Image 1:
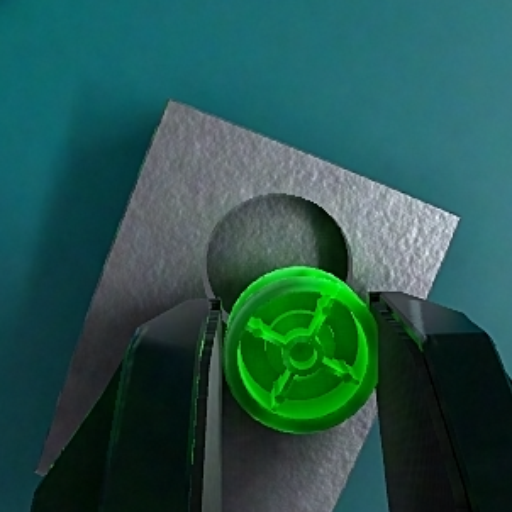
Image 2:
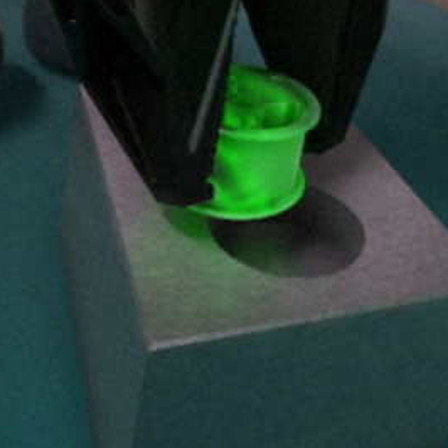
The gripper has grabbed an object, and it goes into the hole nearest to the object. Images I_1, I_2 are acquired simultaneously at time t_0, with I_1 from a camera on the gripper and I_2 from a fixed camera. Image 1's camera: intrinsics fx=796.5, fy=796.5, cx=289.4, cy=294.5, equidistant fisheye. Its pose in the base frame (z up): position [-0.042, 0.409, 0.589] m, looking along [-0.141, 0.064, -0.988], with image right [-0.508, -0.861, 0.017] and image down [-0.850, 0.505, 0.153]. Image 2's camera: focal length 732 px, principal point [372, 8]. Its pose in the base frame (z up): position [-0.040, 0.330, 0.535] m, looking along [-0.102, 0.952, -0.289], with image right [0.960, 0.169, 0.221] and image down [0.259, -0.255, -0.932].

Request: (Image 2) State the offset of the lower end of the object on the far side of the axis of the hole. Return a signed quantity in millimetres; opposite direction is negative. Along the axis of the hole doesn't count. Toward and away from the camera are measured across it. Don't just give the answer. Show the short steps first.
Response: Leading end at [232, 175], hole at [287, 224]
Gap along the axis ≈ 3.4 mm
Pushed straight in, it lands at [228, 196]
Its miss has a component of 17.4 px away from the camera
Scale that way ≈ 4.17 px/mm
Offset = 17.4 / 4.17 = 4.2 mm
=> 4.2
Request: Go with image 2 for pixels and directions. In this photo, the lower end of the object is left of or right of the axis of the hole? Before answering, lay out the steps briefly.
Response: Leading end at [232, 175], hole at [287, 224]
Gap along the axis ≈ 3.4 mm
Pushed straight in, it lands at [228, 196]
Its miss has a component of 64.1 px left
Scale that way ≈ 7.27 px/mm
Offset = 64.1 / 7.27 = 8.8 mm
=> Left
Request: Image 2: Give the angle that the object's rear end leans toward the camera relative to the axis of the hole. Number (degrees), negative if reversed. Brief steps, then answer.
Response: Leading end at [232, 175]
10 mm back along its center line: [243, 112]
If it were straight, that would be at [244, 111]
The difference has a component of 1.0 px toward the camera
At about 3.39 px/mm, that's 1.0 / 3.39 = 0.3 mm
Its rear end leans asin(0.3 / 10) = 2° that way, so its leading end points away from the camera
=> 2
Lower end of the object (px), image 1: [298, 338]
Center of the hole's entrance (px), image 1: [277, 269]
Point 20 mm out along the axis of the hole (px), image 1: [277, 290]
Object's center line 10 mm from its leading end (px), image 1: [302, 353]
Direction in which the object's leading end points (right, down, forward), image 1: [-0.04, -0.14, 0.99]
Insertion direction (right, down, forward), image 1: [-0.02, -0.15, 0.99]
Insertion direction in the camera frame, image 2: [-0.22, 0.93, 0.29]
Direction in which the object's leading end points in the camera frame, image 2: [-0.22, 0.92, 0.32]
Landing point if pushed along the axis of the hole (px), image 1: [297, 333]
